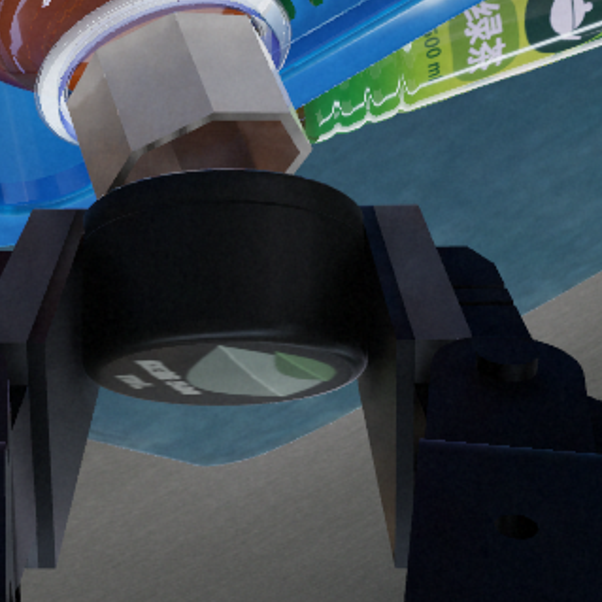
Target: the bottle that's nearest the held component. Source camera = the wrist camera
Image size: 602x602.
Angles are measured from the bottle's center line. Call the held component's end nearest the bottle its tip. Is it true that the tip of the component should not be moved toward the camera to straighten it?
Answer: Yes
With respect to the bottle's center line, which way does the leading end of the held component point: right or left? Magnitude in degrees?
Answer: right, 19 degrees
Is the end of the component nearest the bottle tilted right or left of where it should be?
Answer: right
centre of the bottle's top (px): (208, 177)
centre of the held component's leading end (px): (222, 220)
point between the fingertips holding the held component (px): (226, 310)
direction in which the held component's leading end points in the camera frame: [-0.01, -0.87, 0.49]
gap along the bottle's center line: 5.7 mm
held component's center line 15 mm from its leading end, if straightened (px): (269, 341)
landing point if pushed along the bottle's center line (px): (206, 177)
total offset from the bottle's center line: 0.2 mm
